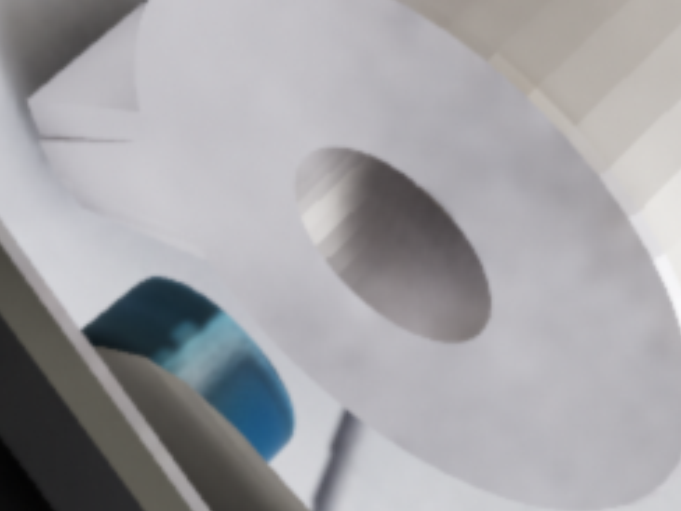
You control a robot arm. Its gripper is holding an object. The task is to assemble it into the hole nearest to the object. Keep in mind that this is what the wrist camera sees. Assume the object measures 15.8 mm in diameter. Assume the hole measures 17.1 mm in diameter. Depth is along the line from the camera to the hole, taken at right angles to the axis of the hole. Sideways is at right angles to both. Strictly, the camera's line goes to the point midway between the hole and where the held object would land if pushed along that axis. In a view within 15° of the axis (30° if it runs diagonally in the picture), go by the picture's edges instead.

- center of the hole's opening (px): (389,246)
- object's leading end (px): (215,360)
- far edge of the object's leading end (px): (187,388)
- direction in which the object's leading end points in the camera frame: [0.72, -0.61, 0.33]
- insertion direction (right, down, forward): [0.71, -0.61, 0.36]
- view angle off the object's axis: 68°
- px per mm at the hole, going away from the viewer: 7.2
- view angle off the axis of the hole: 60°
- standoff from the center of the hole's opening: 15.2 mm
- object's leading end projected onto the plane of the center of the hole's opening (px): (359,224)
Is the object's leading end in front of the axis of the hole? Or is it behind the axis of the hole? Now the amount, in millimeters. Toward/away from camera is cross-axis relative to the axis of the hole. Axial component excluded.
behind, 0.9 mm
